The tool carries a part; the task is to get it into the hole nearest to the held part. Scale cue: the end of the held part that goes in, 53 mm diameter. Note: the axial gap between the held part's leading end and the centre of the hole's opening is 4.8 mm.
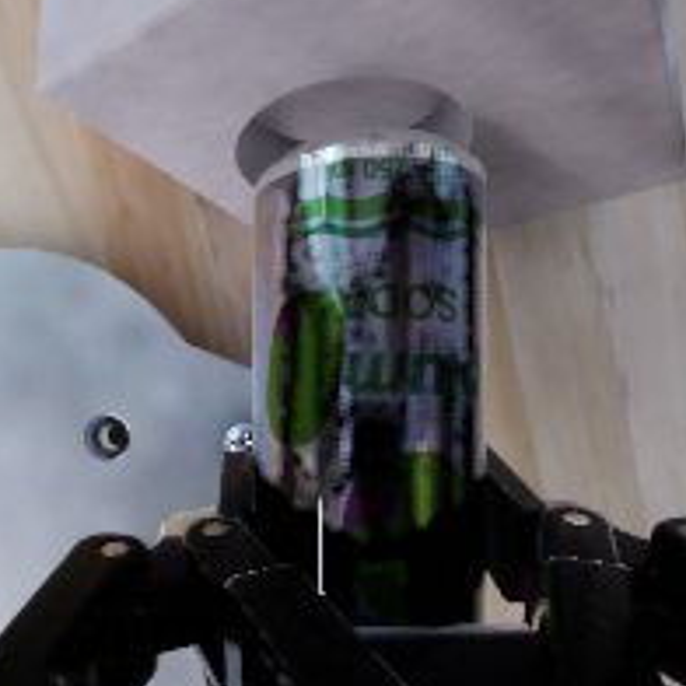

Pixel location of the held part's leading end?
(366, 171)
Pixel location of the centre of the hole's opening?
(350, 154)
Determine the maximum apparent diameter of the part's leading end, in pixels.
202 px
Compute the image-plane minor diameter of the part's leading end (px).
82 px
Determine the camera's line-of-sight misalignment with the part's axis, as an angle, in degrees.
68°
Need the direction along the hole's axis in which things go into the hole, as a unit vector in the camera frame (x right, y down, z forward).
[0.00, -0.99, 0.13]
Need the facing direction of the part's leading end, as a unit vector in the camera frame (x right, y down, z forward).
[0.00, -1.00, 0.00]
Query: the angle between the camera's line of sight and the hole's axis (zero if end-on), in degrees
59°
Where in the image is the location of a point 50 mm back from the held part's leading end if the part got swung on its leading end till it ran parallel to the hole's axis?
(371, 379)
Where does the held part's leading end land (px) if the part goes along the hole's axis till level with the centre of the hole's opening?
(366, 152)
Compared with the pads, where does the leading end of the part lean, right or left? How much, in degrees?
Right, 2°
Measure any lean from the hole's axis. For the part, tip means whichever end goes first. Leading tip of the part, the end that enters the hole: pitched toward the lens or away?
Toward the lens
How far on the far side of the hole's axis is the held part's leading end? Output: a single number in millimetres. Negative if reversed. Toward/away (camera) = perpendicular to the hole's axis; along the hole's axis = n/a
0
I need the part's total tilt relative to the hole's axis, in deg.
7°
